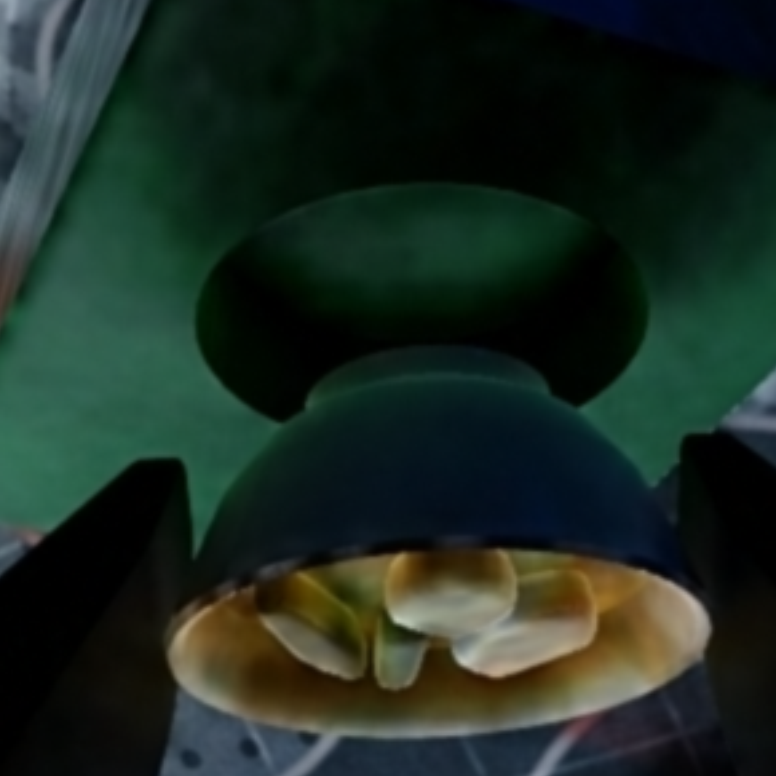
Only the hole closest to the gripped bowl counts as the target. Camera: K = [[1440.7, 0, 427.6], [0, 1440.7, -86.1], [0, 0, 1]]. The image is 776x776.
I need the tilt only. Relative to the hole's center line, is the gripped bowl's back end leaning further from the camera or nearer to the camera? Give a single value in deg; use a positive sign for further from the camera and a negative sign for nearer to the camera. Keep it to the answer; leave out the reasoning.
+5
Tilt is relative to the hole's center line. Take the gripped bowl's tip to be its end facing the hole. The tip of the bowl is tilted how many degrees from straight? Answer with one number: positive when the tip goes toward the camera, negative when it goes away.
+5°
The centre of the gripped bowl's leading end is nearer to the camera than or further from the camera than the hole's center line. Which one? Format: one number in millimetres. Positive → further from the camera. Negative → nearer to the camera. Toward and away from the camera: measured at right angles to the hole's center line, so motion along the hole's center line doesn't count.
0
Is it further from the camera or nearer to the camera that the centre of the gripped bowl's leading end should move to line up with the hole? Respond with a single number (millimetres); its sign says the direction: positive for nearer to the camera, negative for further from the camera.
0
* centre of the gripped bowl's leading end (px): (428, 404)
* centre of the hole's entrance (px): (422, 328)
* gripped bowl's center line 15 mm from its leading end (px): (437, 584)
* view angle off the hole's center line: 56 deg
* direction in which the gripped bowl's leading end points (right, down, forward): [-0.05, -0.71, 0.70]
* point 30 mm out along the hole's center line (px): (434, 677)
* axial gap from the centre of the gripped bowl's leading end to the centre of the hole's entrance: 7 mm
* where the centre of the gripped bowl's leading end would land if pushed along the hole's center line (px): (425, 332)
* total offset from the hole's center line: 1 mm
